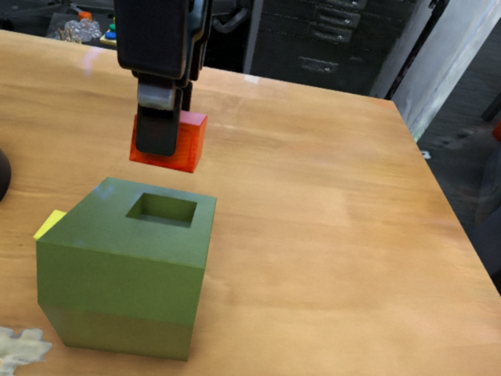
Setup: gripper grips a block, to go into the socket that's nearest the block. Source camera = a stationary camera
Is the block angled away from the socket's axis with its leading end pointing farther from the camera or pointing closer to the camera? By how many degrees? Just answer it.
0 degrees
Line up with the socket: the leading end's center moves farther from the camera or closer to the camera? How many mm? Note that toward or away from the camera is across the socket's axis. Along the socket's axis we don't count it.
closer, 3 mm
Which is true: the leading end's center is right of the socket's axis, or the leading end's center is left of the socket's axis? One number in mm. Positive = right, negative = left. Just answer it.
-2
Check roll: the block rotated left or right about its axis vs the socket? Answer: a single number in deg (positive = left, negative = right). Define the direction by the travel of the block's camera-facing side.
1
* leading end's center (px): x=168, y=158
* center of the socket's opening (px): x=164, y=209
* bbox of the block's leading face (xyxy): [128, 145, 201, 174]
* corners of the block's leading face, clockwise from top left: x=128, y=160, x=146, y=145, x=201, y=157, x=193, y=174
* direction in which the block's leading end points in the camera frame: [-0.22, 0.91, 0.35]
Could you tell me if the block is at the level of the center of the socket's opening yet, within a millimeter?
no
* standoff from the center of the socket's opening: 34 mm
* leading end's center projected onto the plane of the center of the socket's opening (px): x=161, y=206
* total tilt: 1 degree
